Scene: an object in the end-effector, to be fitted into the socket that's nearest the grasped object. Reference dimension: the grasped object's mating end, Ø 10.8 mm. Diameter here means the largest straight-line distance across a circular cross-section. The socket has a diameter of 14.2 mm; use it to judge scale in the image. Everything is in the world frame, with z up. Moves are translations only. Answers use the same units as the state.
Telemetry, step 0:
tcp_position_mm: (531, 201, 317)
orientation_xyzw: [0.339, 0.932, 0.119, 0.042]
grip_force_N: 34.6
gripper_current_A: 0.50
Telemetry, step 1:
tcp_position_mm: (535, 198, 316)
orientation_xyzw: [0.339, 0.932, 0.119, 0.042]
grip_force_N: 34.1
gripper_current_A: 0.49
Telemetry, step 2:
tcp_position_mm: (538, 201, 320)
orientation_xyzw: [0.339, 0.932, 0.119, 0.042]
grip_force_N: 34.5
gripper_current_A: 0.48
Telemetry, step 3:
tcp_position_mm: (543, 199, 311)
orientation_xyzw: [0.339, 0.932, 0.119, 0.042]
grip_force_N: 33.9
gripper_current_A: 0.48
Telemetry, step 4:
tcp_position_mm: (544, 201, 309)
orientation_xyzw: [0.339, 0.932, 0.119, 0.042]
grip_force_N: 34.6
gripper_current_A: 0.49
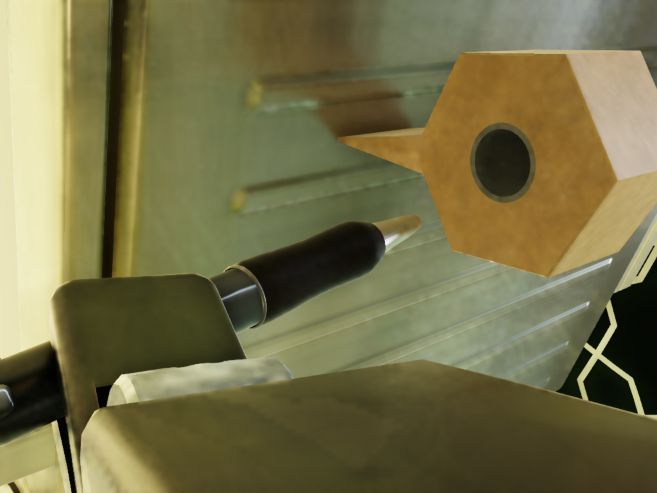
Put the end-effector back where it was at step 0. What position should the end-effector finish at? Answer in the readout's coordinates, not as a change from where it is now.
(531, 201, 317)
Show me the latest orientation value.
[0.339, 0.932, 0.119, 0.042]
